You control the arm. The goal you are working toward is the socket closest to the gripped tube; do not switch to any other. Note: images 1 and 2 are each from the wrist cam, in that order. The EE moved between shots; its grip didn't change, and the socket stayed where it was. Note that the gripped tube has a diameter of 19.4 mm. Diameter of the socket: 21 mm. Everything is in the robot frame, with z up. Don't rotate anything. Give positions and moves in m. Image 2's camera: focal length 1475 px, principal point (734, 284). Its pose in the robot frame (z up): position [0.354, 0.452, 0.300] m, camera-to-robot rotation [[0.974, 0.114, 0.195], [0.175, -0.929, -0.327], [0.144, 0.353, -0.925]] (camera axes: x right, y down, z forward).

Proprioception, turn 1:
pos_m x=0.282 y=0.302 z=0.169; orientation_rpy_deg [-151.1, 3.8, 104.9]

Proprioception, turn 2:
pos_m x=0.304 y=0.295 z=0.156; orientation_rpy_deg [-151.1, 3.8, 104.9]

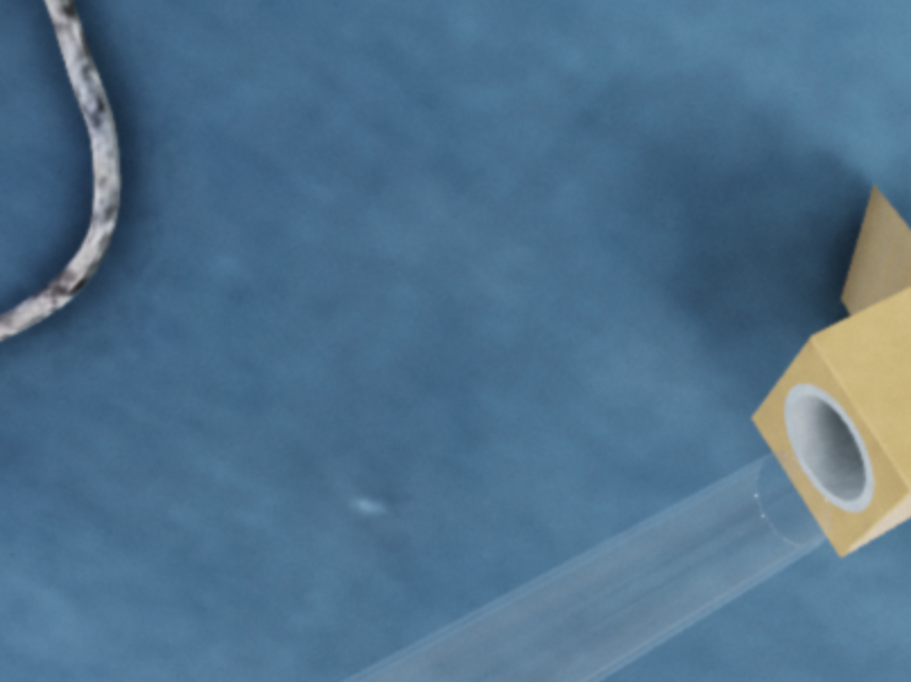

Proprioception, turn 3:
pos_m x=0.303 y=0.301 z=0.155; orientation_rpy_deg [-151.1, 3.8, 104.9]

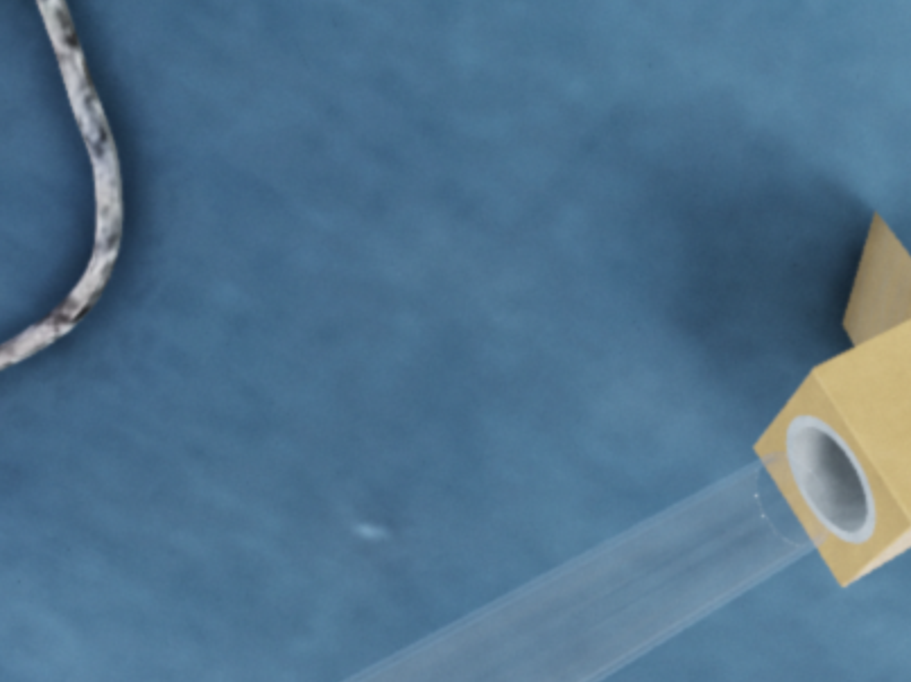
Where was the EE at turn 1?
x=0.282 y=0.302 z=0.169
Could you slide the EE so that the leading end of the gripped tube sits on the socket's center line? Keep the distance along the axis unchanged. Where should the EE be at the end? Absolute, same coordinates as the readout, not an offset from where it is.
x=0.304 y=0.308 z=0.163
